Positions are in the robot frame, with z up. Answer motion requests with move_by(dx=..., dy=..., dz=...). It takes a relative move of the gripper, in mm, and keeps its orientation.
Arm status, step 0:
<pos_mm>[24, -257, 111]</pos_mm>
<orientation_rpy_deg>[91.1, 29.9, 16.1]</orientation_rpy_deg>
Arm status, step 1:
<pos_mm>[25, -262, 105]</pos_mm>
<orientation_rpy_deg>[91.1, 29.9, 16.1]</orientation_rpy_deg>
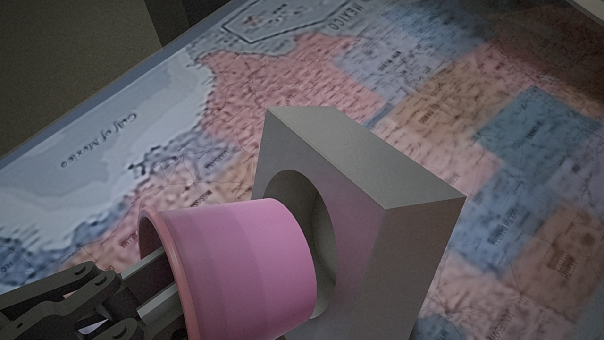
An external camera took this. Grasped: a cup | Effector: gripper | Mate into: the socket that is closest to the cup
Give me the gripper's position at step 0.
[24, -257, 111]
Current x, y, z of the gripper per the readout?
[25, -262, 105]
